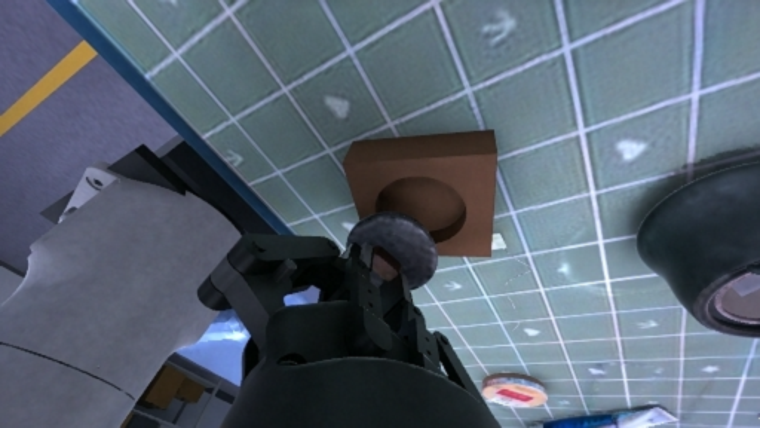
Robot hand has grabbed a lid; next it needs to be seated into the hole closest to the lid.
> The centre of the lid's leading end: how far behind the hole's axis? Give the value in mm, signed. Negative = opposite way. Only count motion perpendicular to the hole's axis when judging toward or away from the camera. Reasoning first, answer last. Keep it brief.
Leading end at (394, 244), hole at (419, 213)
Gap along the axis ≈ 15.4 mm
Pushed straight in, it lands at (397, 228)
Its miss has a component of 18.5 px away from the viewer
Scale that way ≈ 1.04 px/mm
Offset = 18.5 / 1.04 = 17.8 mm
Answer: 17.8

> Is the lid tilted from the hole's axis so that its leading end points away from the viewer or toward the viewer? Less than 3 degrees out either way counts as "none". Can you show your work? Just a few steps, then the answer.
Leading end at (394, 244)
20 mm back along its center line: (387, 262)
If it were straight, that would be at (389, 268)
The difference has a component of 4.4 px toward the viewer
At about 0.98 px/mm, that's 4.4 / 0.98 = 4.5 mm
Its back end leans asin(4.5 / 20) = 13° that way, so its leading end points away from the viewer
Answer: Away

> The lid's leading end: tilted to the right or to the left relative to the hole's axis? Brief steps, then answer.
Leading end at (394, 244)
20 mm back along its center line: (387, 262)
If it were straight, that would be at (389, 268)
The difference has a component of 2.8 px to the left
At about 1.6 px/mm, that's 2.8 / 1.6 = 1.7 mm
Its back end leans asin(1.7 / 20) = 5° that way, so its leading end points to the right
Answer: Right
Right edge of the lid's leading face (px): (432, 253)
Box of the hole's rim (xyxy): [374, 176, 466, 244]
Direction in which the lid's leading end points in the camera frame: [0.25, -0.48, 0.84]
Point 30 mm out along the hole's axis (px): (414, 247)
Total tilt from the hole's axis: 14 degrees
